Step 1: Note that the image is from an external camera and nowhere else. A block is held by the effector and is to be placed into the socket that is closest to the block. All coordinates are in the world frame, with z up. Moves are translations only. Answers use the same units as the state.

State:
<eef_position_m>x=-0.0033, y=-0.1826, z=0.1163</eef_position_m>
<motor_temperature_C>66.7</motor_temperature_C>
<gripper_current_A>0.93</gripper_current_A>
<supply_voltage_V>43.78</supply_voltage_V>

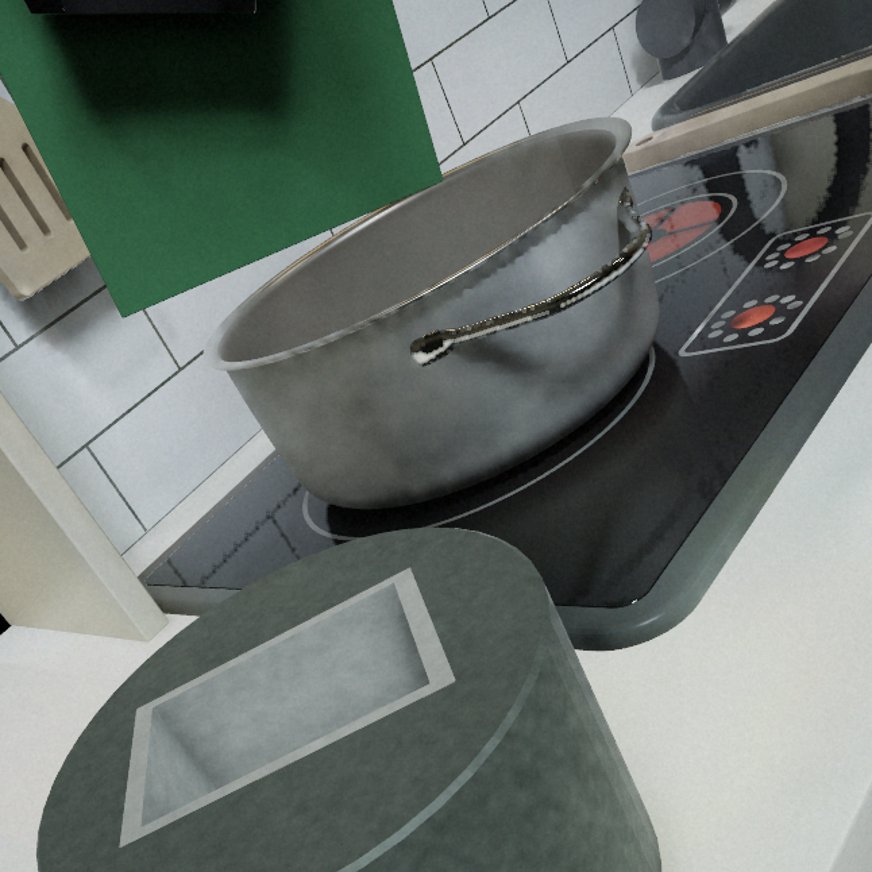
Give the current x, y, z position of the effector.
x=-0.0033, y=-0.1826, z=0.1163
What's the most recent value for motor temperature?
66.7 C
